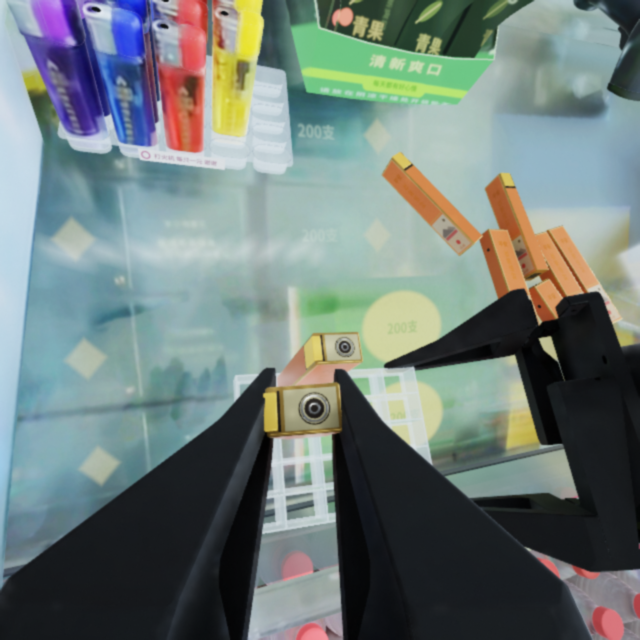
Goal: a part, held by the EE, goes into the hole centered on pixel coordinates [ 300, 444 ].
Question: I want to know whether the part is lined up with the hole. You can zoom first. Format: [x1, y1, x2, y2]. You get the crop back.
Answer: [210, 330, 410, 530]
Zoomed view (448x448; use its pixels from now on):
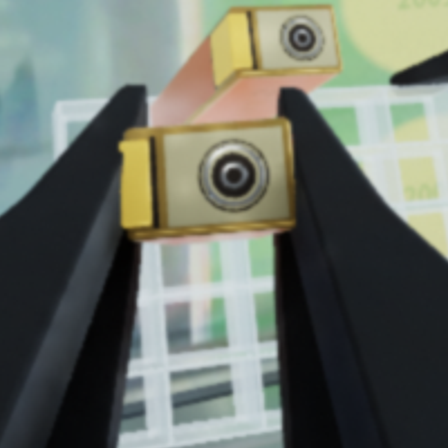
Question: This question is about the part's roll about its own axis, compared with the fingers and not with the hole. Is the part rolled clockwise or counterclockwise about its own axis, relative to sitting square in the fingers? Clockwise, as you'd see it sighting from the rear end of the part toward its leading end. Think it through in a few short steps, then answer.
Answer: Across its leading end, its midline runs from [168, 214] to [259, 207]
Square in the fingers, that would run from [168, 210] to [260, 212]
So it's rolled about 6° counterclockwise
So: counterclockwise
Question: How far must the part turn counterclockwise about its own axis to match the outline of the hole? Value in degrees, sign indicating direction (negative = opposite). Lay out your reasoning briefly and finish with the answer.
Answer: Across its leading end, its midline runs from [168, 214] to [259, 207]
Matched to the hole, that would run from [168, 215] to [259, 206]
So it's rolled about 1° clockwise
So: +1
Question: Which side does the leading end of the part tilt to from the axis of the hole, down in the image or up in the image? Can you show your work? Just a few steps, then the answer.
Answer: Leading end at [214, 211]
50 mm back along its center line: [212, 195]
If it were straight, that would be at [299, 171]
The difference has a component of 26.2 px down in the image
At about 7.41 px/mm, that's 26.2 / 7.41 = 3.5 mm
Its rear end leans asin(3.5 / 50) = 4° that way, so its leading end points up in the image
So: up
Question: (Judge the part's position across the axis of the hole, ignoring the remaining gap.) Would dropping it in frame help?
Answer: Yes
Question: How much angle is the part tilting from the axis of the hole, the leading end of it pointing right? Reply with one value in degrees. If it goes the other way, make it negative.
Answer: +14
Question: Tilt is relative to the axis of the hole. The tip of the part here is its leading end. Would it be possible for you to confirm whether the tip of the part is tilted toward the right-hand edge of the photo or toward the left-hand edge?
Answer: It is tilted toward the right-hand edge.
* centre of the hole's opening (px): [203, 256]
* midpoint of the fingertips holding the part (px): [212, 122]
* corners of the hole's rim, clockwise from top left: [158, 229], [242, 221], [248, 284], [163, 293]
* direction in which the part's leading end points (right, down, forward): [-0.03, 0.30, 0.95]
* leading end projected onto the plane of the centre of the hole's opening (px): [186, 223]
